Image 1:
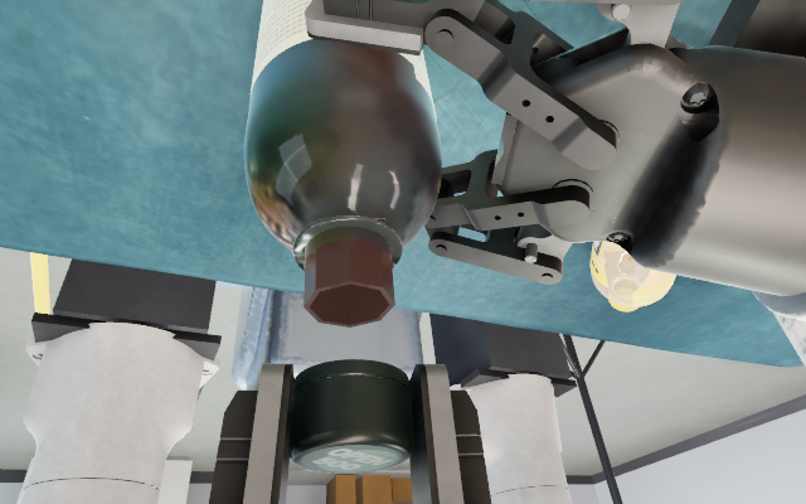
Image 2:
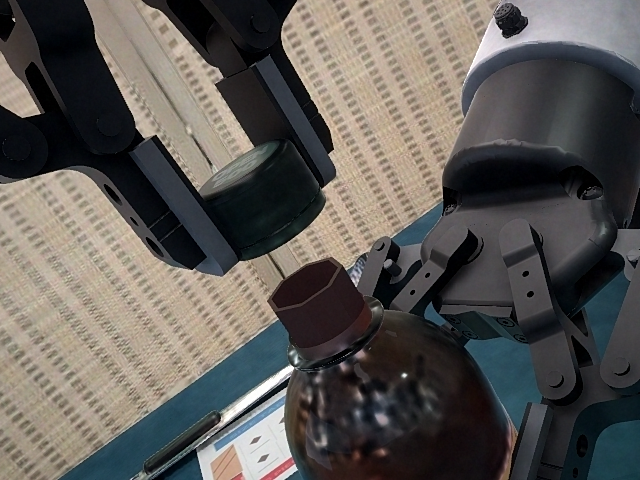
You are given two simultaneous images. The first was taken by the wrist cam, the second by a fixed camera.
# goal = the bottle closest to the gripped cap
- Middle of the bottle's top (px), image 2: (304, 283)

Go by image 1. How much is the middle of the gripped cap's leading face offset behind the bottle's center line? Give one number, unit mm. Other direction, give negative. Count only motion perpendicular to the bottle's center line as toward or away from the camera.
5.3

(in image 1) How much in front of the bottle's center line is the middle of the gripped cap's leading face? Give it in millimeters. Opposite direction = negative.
-5.3
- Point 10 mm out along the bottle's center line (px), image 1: (350, 339)
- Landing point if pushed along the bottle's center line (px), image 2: (315, 284)

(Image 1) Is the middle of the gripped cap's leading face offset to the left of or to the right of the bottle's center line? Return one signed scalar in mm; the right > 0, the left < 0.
0.1
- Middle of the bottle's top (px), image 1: (349, 306)
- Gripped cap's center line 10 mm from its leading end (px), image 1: (351, 422)
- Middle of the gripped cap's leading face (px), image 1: (351, 383)
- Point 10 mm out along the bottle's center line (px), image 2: (286, 255)

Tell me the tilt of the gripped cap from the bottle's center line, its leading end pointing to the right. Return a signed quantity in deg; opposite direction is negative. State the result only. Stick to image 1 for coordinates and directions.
1
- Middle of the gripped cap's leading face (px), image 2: (278, 226)
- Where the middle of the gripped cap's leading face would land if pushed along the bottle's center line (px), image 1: (350, 315)
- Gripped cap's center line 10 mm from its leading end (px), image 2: (258, 195)
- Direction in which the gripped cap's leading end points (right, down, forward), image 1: [-0.06, -0.80, 0.60]
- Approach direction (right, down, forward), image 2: [0.49, 0.80, 0.35]
